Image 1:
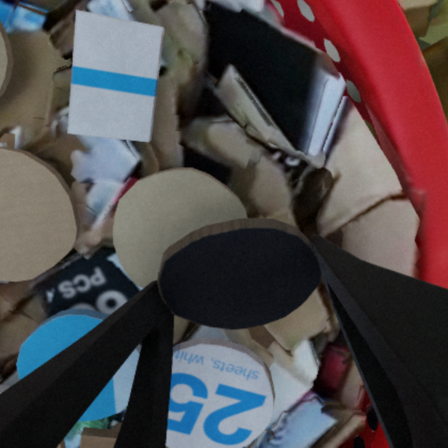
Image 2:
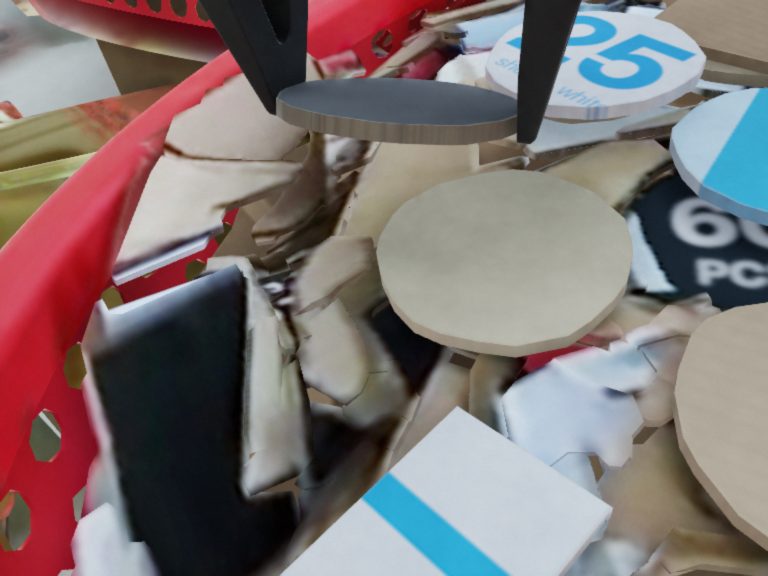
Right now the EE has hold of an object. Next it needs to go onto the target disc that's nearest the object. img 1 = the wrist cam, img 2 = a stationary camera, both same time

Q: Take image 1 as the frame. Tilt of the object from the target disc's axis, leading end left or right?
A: left
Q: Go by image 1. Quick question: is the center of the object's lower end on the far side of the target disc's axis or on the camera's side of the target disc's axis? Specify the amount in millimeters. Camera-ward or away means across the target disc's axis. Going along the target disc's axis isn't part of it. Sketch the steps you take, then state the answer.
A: Image 1: leading end at (239, 274), target disc at (180, 237)
Image 2: leading end at (401, 114), target disc at (502, 246)
Let g be the gap along the axis, d the offset away from image 1's camera, and s the offset to the right in image 1
s ≈ 24.1 mm
In image 1 it looks 6.4 mm out along the axis: 0.47 g + 0.87 d - 0.16 s = 6.4
In image 2 it looks 29.4 mm out along the axis: 0.75 g + 0.53 d + 0.4 s = 29.4
Solving: g = 29.1 mm, d = -4.0 mm
Answer: camera's side, 4.0 mm
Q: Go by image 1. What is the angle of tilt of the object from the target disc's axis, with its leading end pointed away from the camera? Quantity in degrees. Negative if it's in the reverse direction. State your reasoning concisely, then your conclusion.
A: Leading end at (239, 274)
10 mm back along its center line: (242, 302)
If it were straight, that would be at (241, 293)
The difference has a component of 9.9 px away from the camera
At about 2.89 px/mm, that's 9.9 / 2.89 = 3.4 mm
Its rear end leans asin(3.4 / 10) = 20° that way, so its leading end points towards the camera
Answer: -20
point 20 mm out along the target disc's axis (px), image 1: (172, 263)
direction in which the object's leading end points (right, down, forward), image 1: [-0.08, -0.51, 0.85]
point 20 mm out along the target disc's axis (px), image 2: (501, 176)
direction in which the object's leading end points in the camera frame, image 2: [-0.04, 0.90, 0.44]
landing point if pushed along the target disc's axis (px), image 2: (414, 218)
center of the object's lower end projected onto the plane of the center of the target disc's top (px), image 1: (237, 234)
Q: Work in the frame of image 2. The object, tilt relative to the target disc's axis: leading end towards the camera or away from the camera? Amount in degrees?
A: towards, 19°
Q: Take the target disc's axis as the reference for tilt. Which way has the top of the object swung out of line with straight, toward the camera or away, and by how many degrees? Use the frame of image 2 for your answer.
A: Away from the camera, 19°
